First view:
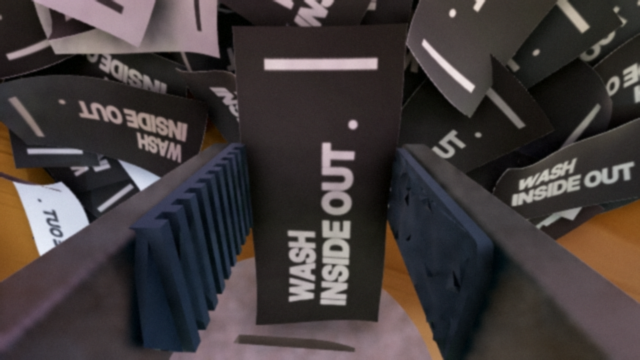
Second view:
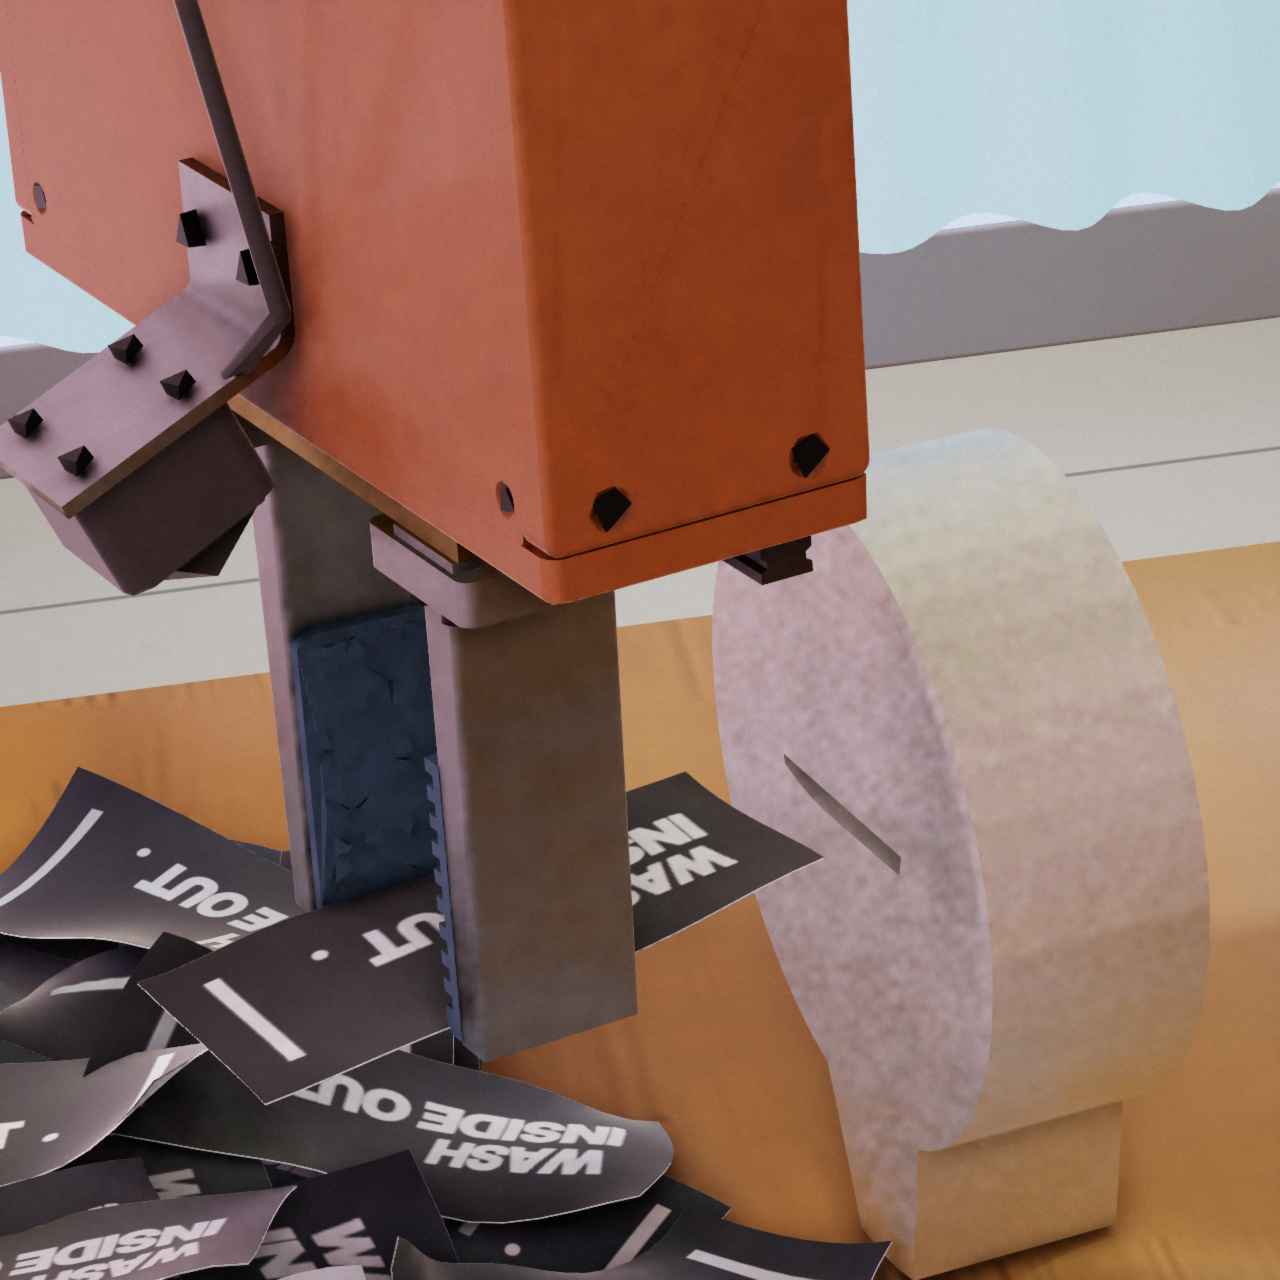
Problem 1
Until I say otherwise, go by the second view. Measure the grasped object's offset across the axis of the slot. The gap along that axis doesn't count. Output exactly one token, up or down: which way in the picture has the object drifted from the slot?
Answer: up

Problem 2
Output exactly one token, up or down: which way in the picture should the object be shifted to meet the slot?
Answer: down

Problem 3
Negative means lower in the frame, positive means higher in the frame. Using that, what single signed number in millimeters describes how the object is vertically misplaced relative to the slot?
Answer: +2.5 mm

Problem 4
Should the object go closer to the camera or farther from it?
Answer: Closer

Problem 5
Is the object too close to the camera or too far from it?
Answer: Too far

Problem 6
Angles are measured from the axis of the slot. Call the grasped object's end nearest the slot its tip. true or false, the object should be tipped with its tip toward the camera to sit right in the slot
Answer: true

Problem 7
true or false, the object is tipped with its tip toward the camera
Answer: false

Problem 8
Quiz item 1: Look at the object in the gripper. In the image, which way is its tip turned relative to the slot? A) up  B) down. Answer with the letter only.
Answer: A

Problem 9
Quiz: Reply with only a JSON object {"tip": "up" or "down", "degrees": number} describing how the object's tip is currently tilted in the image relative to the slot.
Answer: {"tip": "up", "degrees": 7.4}
